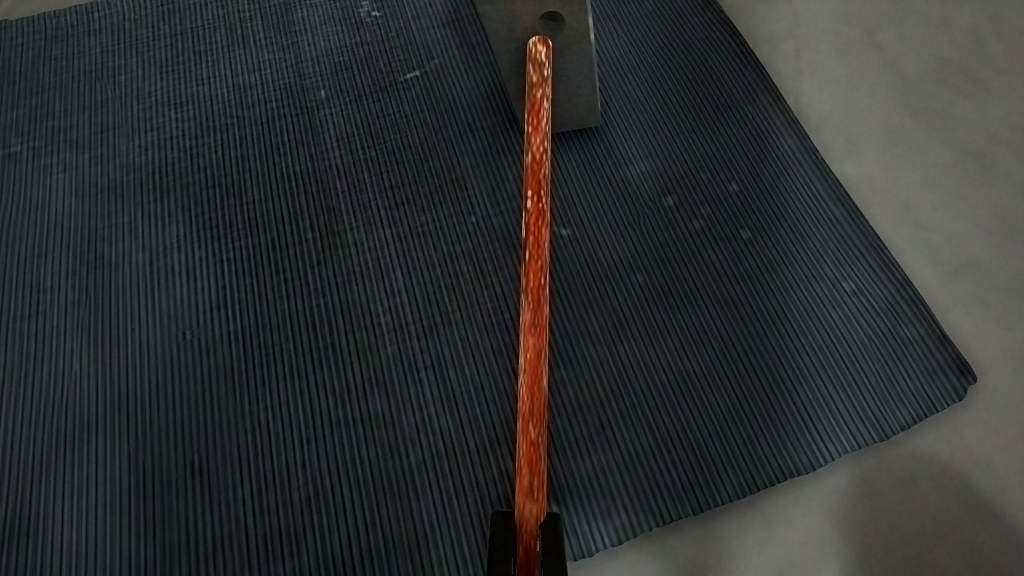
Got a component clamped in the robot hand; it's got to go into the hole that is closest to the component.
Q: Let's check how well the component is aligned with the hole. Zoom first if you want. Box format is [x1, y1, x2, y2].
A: [460, 0, 600, 140]
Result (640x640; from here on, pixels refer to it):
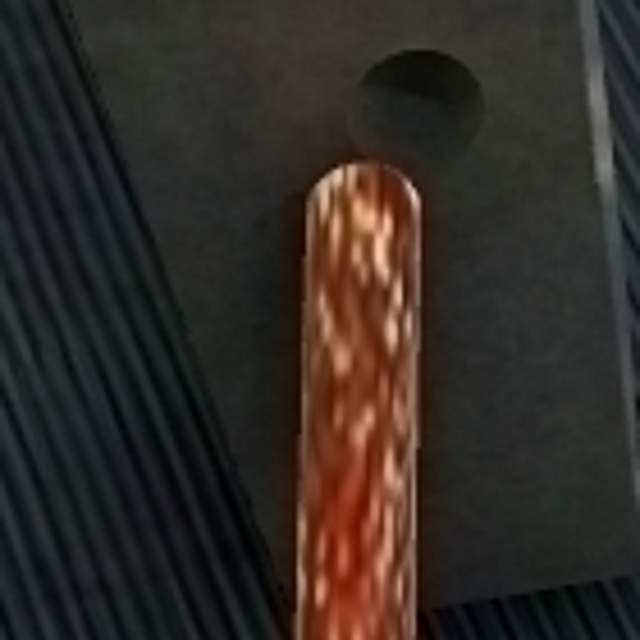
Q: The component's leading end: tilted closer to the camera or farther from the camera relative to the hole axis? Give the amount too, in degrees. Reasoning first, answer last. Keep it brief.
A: Leading end at (363, 203)
20 mm back along its center line: (358, 434)
If it were straight, that would be at (364, 407)
The difference has a component of 28.6 px farther from the camera
At about 10.33 px/mm, that's 28.6 / 10.33 = 2.8 mm
Its back end leans asin(2.8 / 20) = 8° that way, so its leading end points closer to the camera
Answer: Closer, 8°
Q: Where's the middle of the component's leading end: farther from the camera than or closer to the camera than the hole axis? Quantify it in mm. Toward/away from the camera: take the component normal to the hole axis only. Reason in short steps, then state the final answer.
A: Leading end at (363, 203), hole at (415, 113)
Gap along the axis ≈ 7.0 mm
Pushed straight in, it lands at (362, 136)
Its miss has a component of 18.9 px farther from the camera
Scale that way ≈ 11.65 px/mm
Offset = 18.9 / 11.65 = 1.6 mm
Answer: Farther, 1.6 mm
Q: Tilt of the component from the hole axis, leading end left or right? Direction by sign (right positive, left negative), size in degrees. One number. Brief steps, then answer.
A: Leading end at (363, 203)
20 mm back along its center line: (358, 434)
If it were straight, that would be at (364, 407)
The difference has a component of 7.1 px left
At about 13.59 px/mm, that's 7.1 / 13.59 = 0.5 mm
Its back end leans asin(0.5 / 20) = 1° that way, so its leading end points right
Answer: 1
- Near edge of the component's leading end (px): (361, 159)
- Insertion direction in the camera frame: [0.02, -0.94, 0.34]
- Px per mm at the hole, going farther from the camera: 11.8
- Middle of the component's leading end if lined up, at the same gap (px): (417, 181)
